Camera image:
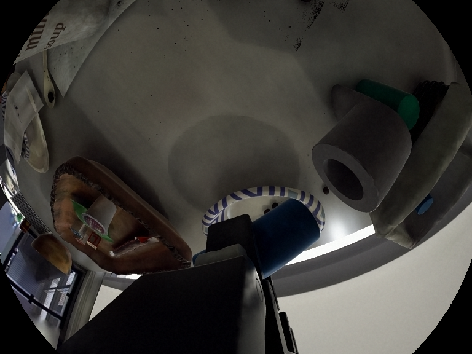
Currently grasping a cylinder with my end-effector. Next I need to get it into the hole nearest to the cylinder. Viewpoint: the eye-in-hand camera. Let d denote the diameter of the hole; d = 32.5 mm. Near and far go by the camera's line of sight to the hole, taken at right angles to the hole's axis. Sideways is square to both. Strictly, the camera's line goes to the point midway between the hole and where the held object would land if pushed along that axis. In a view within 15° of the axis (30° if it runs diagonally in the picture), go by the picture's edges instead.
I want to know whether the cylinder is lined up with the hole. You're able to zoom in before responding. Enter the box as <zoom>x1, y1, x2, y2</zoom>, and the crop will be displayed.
<zoom>210, 110, 390, 290</zoom>
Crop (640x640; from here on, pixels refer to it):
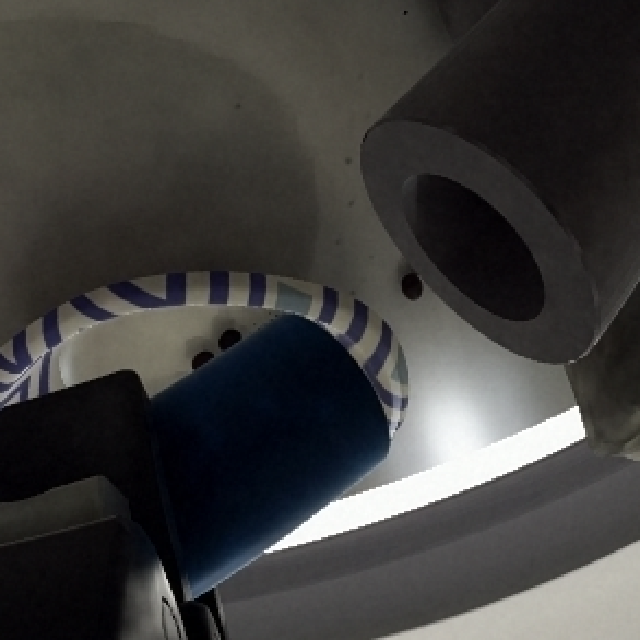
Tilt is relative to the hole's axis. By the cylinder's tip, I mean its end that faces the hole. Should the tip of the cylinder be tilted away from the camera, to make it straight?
No
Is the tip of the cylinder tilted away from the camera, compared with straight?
Yes
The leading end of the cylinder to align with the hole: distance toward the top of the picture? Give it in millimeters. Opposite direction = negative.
-0.4
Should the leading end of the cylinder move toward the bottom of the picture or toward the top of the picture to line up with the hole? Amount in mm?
down, 0.4 mm
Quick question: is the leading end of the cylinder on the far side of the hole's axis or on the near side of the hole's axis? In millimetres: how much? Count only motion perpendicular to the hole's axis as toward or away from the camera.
near side, 0.3 mm
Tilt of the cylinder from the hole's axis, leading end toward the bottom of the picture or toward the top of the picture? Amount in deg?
down, 5°
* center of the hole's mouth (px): [470, 250]
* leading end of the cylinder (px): [328, 389]
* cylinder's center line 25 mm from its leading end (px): [197, 481]
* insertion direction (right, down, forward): [0.76, -0.65, 0.01]
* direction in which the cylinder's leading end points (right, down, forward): [0.86, -0.47, 0.20]
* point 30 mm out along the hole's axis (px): [348, 375]
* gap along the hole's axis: 33.9 mm
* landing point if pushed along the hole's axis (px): [468, 247]
